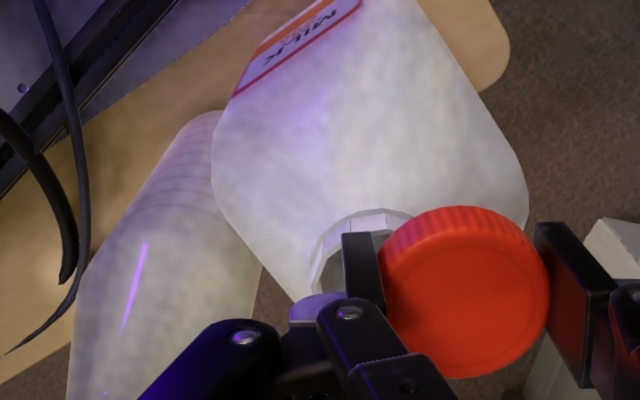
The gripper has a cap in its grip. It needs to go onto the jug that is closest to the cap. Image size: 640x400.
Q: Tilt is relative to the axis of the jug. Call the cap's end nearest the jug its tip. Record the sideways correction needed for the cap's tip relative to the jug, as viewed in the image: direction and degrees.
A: Right, 2°
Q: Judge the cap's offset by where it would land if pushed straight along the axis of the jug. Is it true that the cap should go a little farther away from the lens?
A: Yes
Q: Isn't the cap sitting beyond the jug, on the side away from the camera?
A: No
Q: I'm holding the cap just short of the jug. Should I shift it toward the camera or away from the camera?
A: I should shift it away from the camera.
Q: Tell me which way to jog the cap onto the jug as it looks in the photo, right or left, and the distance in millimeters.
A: Left, 18.0 millimeters
